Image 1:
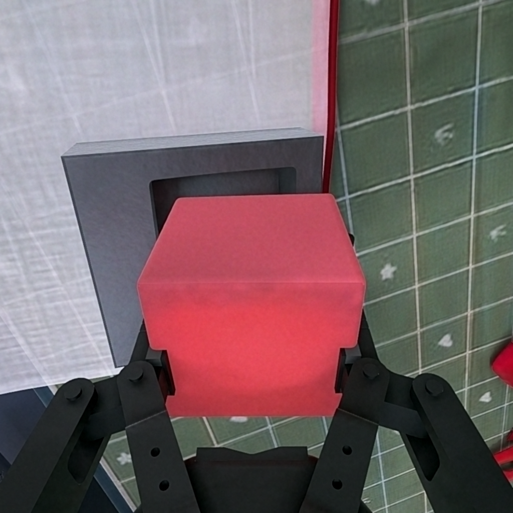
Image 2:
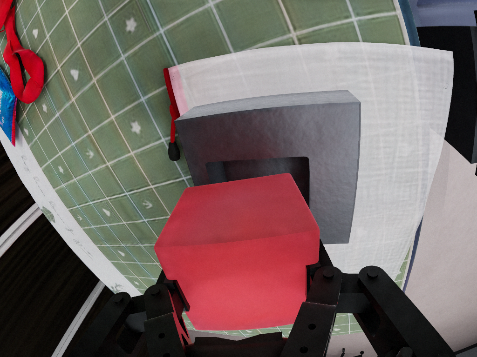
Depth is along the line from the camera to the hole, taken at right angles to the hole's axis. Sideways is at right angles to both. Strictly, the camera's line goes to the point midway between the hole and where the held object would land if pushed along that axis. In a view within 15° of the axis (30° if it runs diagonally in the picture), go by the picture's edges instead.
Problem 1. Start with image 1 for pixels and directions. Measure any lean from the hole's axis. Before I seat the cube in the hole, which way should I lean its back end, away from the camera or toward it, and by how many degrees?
Toward the camera, by 3 degrees.

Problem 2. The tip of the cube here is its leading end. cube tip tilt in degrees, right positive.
16

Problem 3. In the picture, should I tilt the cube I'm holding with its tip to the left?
Yes

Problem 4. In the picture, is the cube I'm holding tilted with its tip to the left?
No

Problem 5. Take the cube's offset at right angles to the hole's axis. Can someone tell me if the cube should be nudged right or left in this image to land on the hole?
It should be nudged left.
